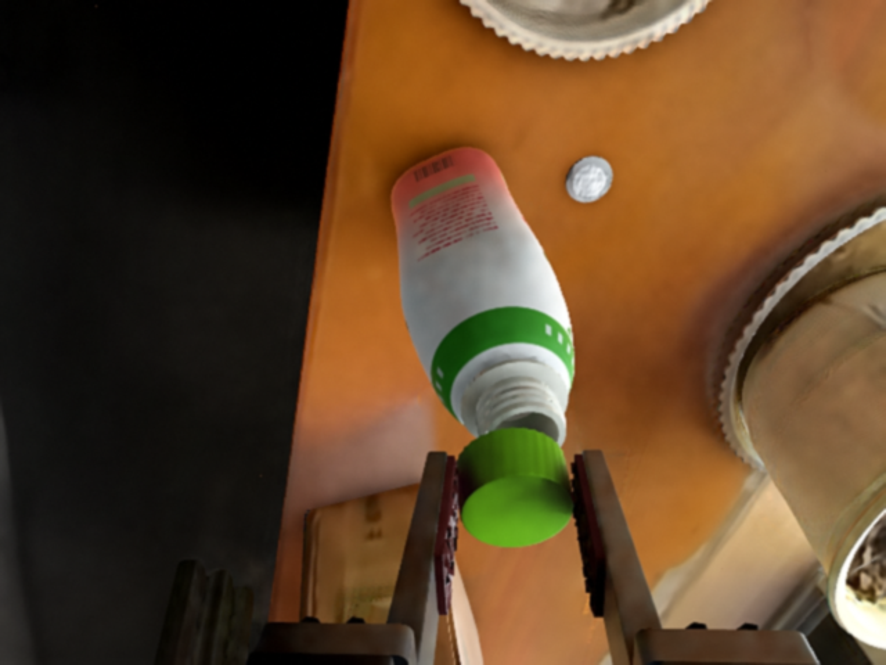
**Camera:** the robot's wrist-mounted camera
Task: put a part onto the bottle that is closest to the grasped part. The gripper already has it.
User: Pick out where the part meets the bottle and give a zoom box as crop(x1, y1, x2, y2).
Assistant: crop(360, 350, 600, 590)
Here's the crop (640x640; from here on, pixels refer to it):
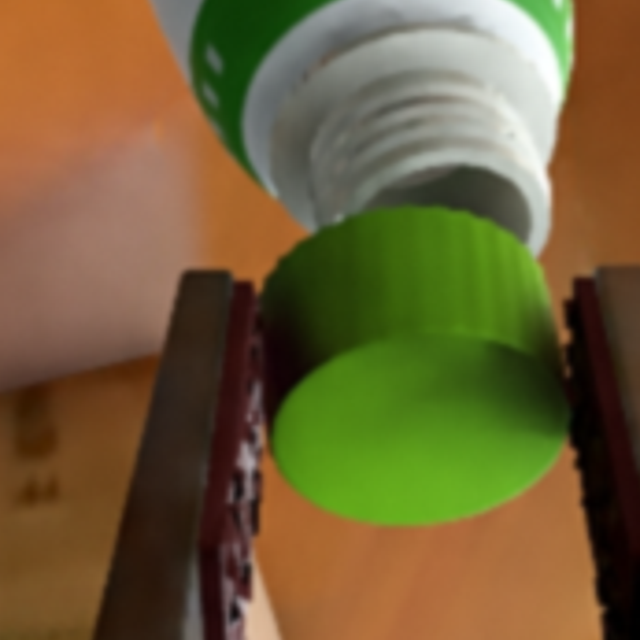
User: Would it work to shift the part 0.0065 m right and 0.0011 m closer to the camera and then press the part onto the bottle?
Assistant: Not yet. Swing the part's rear end 4 deg right, pivoting on its leading end. Then make that move, and guide it straight on.
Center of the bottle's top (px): (440, 234)
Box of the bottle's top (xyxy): [329, 148, 551, 314]
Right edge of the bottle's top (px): (550, 204)
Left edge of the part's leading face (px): (257, 341)
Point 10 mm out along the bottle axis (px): (461, 300)
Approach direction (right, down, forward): [-0.11, -0.55, 0.83]
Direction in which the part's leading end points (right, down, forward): [-0.04, -0.58, 0.81]
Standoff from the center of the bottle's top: 0.0082 m
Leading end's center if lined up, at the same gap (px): (457, 288)
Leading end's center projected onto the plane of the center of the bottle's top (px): (385, 257)
